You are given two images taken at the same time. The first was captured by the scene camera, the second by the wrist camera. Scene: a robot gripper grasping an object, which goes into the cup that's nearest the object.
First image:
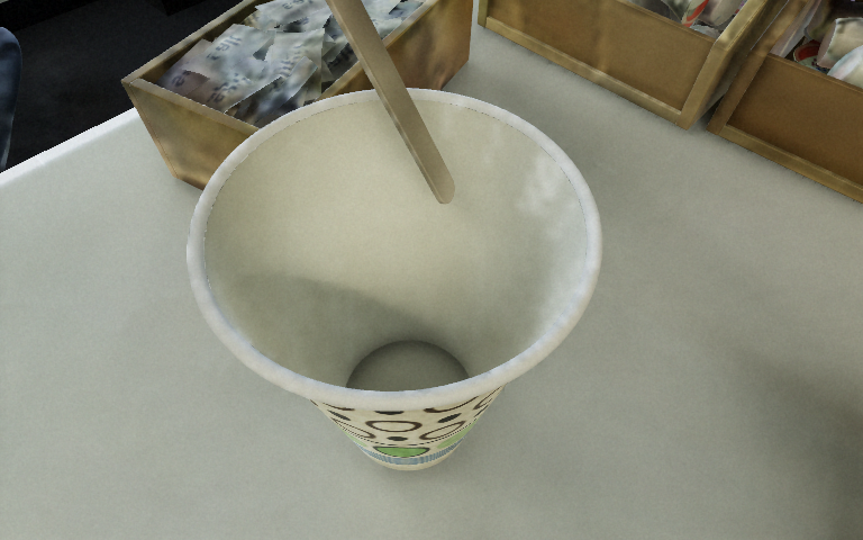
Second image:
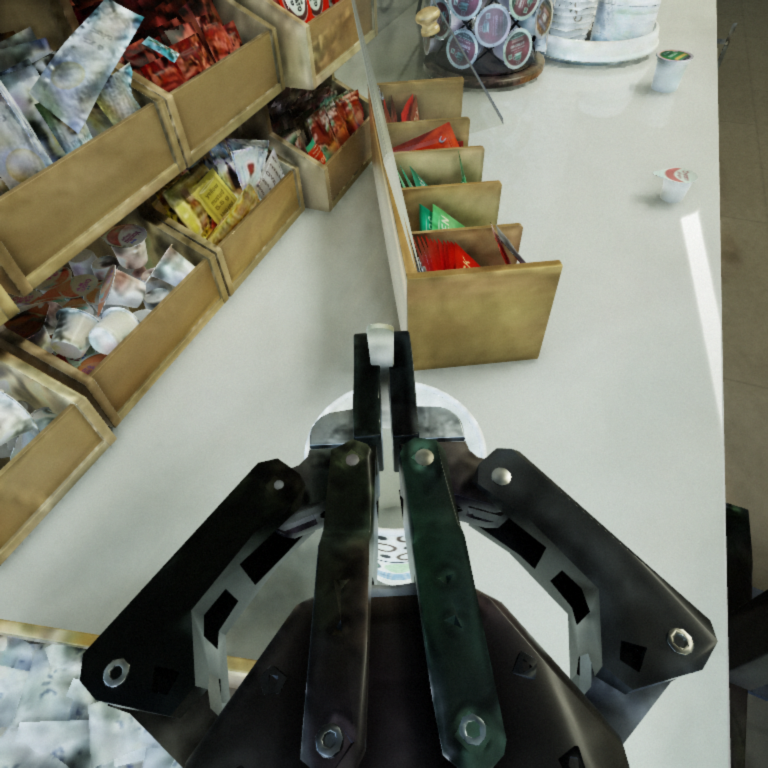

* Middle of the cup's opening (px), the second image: (394, 447)
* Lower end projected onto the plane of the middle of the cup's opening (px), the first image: (449, 208)
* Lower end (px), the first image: (450, 199)
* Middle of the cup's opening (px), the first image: (397, 209)
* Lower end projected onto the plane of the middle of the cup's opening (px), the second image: (386, 430)
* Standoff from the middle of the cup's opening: 2.7 mm
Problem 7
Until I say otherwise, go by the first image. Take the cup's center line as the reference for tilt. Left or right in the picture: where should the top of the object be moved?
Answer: Right
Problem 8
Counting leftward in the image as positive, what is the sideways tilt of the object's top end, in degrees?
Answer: 25°
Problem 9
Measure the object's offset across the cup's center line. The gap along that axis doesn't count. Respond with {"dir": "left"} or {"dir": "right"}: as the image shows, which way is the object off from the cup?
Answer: {"dir": "right"}
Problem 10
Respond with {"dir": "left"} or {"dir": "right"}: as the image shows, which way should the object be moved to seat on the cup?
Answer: {"dir": "left"}
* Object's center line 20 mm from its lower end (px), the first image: (408, 120)
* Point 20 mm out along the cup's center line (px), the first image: (392, 134)
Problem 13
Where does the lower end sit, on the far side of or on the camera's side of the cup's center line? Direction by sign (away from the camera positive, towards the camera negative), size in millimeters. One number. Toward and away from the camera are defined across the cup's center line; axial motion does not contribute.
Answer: 0.2
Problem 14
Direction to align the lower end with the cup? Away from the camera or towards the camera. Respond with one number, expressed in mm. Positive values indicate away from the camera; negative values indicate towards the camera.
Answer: -0.2
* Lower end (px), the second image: (385, 427)
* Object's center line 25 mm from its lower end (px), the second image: (385, 417)
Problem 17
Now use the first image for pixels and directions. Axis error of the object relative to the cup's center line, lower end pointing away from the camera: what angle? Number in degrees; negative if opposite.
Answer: -9
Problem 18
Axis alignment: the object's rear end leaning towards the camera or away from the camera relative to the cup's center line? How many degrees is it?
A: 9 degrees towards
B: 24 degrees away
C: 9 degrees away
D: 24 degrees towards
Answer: C
